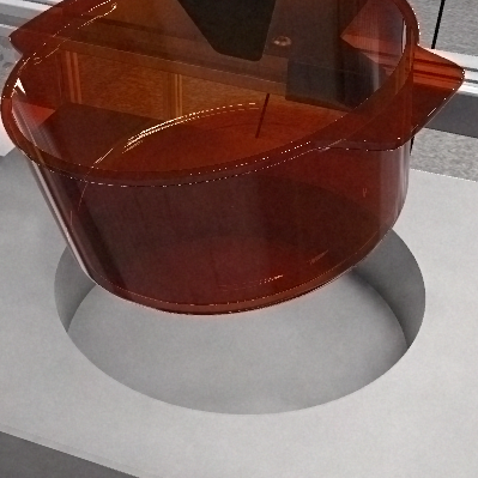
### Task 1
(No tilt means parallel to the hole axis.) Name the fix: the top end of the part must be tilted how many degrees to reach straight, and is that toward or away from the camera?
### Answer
4 degrees away from the camera
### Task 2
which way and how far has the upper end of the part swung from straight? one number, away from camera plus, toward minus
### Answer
-4°
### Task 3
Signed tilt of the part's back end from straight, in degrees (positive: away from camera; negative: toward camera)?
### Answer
-4°
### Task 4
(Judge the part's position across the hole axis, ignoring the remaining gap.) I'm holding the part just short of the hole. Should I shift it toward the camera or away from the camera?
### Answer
I should shift it toward the camera.
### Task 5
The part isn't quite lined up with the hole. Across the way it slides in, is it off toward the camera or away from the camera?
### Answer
away
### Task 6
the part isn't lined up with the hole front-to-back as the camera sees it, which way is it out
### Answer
back, away from the camera
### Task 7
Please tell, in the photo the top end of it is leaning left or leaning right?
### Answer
left
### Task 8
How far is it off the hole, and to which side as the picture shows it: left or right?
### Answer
2.0 mm to the left
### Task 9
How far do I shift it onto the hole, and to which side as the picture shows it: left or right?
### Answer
2.0 mm to the right
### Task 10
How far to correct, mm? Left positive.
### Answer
-2.0 mm
